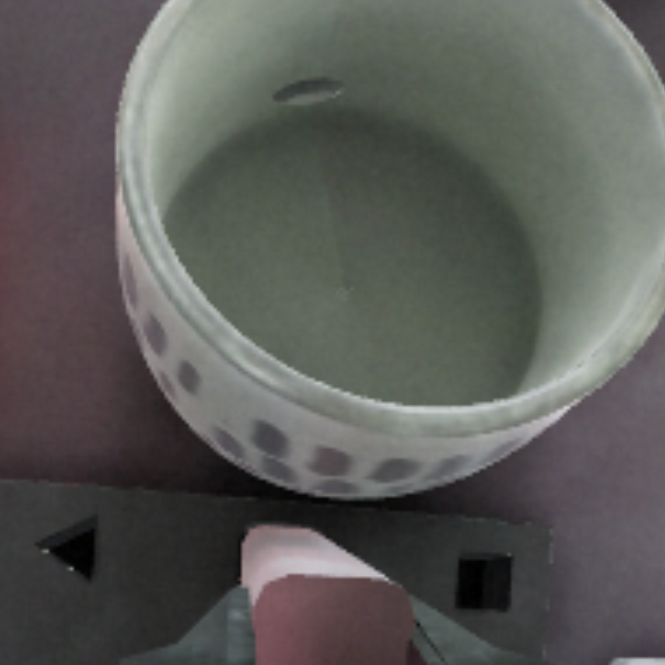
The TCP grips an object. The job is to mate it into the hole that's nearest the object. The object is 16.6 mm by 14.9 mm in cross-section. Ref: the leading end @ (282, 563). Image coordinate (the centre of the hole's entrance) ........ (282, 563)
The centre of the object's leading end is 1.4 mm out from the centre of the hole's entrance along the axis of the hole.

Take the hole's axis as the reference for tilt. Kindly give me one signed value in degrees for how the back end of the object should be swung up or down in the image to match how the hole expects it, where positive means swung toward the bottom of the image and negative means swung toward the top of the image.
-7°
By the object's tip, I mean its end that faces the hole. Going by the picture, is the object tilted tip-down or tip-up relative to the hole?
tip-up
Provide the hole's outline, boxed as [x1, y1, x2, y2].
[236, 521, 328, 606]
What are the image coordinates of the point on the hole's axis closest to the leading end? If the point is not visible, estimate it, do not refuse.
(283, 563)
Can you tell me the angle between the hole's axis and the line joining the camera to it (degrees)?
6°
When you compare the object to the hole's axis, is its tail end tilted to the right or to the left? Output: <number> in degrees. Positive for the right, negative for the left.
-2
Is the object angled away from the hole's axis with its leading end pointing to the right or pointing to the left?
right
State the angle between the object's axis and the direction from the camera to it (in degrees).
5°
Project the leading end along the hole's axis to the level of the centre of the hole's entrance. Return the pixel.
(281, 563)
